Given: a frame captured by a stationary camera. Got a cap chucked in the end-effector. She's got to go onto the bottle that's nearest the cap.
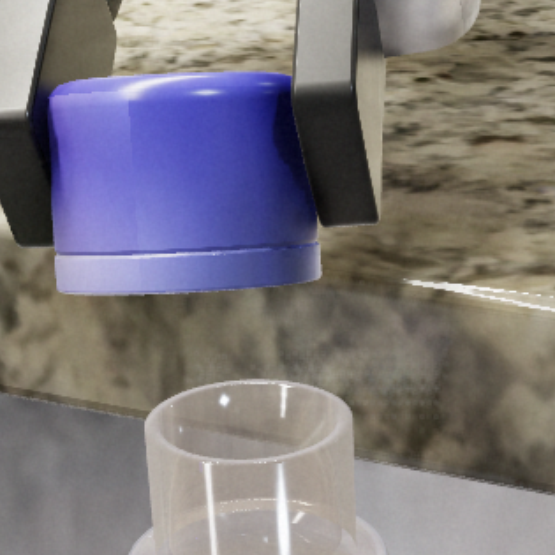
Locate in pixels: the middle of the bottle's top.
(249, 421)

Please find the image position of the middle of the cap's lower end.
(190, 284)

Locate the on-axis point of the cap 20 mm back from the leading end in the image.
(178, 109)

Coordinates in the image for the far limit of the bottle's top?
(245, 379)

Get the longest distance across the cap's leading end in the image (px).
264 px

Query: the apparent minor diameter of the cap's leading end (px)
15 px

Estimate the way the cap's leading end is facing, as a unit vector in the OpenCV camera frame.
[0.04, 0.98, 0.20]

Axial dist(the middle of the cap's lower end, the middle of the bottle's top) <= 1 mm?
No

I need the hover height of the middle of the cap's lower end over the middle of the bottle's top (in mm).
18.1 mm

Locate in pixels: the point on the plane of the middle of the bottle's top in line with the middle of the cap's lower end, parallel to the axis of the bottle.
(200, 426)

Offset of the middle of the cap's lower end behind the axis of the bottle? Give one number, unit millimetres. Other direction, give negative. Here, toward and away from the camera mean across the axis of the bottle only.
-0.7

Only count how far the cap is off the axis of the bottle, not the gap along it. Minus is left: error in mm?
-5.9 mm

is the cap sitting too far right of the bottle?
no

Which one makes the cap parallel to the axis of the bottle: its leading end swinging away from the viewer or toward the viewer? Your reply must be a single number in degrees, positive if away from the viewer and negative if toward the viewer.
17

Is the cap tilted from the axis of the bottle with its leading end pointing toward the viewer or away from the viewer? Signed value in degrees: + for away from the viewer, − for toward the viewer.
-17
